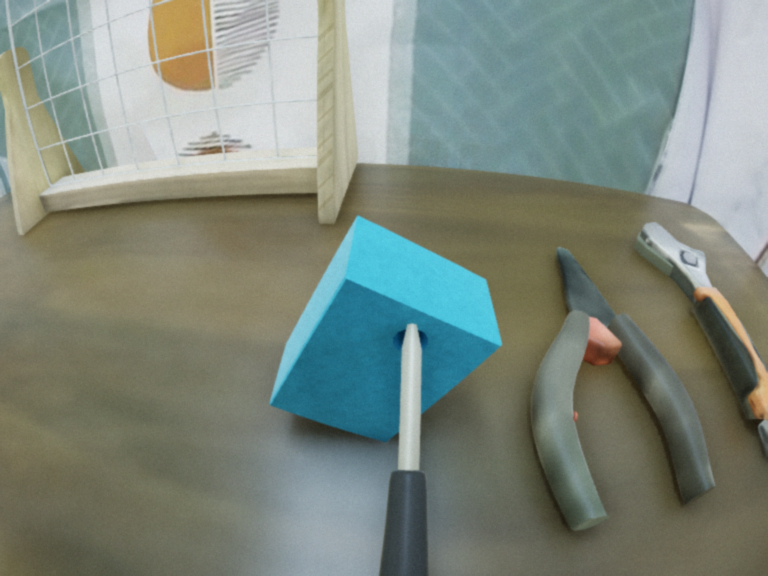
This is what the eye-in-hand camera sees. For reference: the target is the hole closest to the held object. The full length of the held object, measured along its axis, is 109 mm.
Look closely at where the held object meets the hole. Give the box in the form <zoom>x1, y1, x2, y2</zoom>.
<zoom>240, 240, 470, 470</zoom>
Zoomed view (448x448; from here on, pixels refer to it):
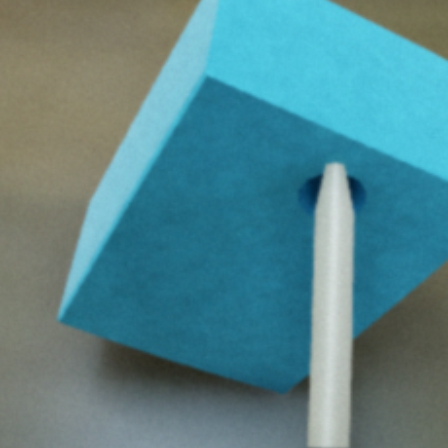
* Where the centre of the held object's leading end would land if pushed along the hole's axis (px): (334, 161)
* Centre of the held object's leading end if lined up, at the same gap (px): (332, 201)
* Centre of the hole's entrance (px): (332, 197)
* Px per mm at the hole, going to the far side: 5.1
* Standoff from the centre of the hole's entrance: 0.7 mm

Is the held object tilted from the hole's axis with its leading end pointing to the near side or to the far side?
Near side

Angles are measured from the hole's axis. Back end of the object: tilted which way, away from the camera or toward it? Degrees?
Away from the camera, 25.8°
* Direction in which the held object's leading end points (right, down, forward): [0.04, -0.91, 0.41]
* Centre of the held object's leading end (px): (335, 166)

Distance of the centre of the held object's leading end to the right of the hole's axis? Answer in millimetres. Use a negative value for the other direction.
+0.4

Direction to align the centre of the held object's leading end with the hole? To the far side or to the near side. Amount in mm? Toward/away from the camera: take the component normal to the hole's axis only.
Far side, 6.6 mm

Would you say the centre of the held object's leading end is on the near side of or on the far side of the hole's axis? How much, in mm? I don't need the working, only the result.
Near side, 6.6 mm

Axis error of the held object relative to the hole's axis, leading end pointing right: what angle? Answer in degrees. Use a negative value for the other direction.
+1.6

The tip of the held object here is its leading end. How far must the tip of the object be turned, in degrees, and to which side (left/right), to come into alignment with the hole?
1.6 degrees, left
